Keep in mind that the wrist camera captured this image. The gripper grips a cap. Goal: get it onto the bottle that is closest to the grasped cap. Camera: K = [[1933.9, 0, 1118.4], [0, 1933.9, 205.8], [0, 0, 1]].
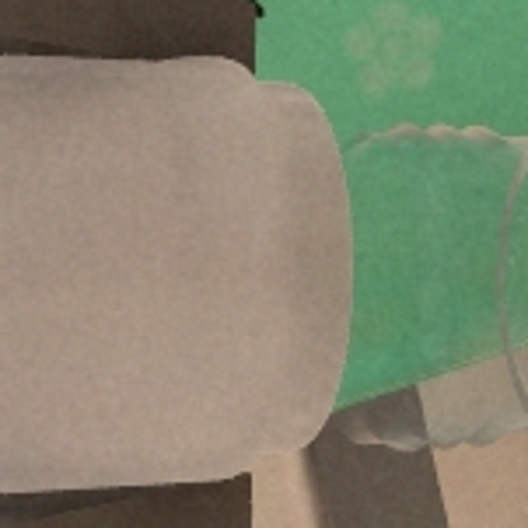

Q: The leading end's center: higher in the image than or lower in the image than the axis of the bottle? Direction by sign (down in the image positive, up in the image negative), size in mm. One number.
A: -1.8
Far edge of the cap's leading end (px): x=235, y=268
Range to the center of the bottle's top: 16.9 cm
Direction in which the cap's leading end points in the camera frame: [0.76, 0.00, 0.65]
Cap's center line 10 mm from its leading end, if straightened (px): x=153, y=269
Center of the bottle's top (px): x=385, y=287
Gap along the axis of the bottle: 7.6 mm
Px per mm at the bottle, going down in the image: 12.3
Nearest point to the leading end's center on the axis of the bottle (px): x=289, y=289
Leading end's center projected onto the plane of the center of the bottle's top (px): x=387, y=265
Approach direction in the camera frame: [0.76, 0.00, 0.65]
